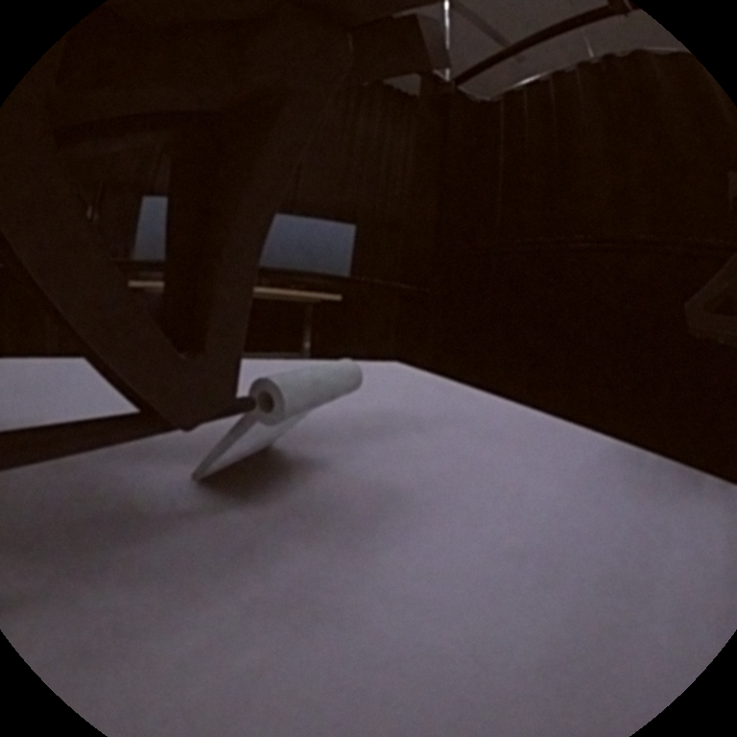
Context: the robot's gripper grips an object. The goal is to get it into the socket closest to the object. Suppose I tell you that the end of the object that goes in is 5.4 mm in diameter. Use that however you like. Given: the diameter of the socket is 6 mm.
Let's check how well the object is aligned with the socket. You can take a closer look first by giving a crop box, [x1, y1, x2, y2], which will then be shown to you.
[220, 370, 320, 470]
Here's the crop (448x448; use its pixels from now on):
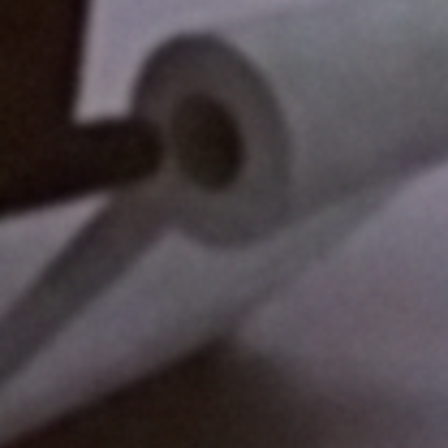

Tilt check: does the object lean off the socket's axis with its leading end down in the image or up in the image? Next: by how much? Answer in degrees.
Down, 4 deg

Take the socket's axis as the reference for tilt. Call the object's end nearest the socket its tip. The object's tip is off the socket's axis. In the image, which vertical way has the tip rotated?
Down

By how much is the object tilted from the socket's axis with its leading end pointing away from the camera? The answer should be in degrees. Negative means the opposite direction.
-4

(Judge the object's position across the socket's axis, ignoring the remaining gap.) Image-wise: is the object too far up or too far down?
Too far up

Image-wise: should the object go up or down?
Down

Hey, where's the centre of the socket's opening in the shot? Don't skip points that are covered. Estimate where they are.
[205, 143]

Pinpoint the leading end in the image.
[156, 145]

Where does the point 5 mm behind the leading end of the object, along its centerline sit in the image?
[88, 158]

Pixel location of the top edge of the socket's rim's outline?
[190, 93]

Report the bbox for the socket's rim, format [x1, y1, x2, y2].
[169, 92, 244, 192]

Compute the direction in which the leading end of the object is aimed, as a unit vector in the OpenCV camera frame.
[0.48, -0.07, 0.87]

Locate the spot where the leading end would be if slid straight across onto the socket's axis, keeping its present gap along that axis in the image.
[159, 158]

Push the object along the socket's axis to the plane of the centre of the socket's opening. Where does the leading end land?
[203, 130]
